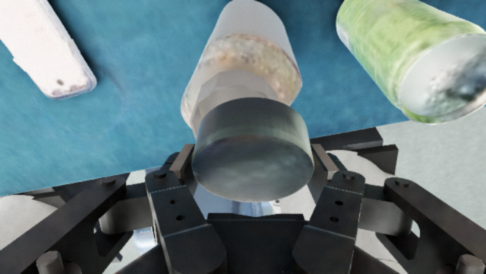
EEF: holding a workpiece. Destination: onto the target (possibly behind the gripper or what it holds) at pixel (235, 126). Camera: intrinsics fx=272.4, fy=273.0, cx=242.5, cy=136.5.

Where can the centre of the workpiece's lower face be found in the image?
[252, 138]

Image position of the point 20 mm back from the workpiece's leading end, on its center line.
[252, 167]

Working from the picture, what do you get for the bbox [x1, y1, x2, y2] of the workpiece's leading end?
[198, 96, 307, 168]

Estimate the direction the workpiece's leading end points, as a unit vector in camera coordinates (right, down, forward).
[0.02, -0.76, 0.65]

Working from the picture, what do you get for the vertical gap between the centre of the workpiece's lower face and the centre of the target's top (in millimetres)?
11.8 mm

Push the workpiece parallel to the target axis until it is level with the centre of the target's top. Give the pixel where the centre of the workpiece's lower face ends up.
[252, 126]

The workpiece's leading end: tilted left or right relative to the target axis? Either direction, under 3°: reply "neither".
neither

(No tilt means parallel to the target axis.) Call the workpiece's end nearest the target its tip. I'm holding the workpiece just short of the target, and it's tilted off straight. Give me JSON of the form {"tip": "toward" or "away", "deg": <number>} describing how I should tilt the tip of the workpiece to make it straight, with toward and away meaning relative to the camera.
{"tip": "away", "deg": 11.9}

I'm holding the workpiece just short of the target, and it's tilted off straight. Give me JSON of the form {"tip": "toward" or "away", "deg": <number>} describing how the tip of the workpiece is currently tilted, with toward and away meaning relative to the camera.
{"tip": "toward", "deg": 11.9}
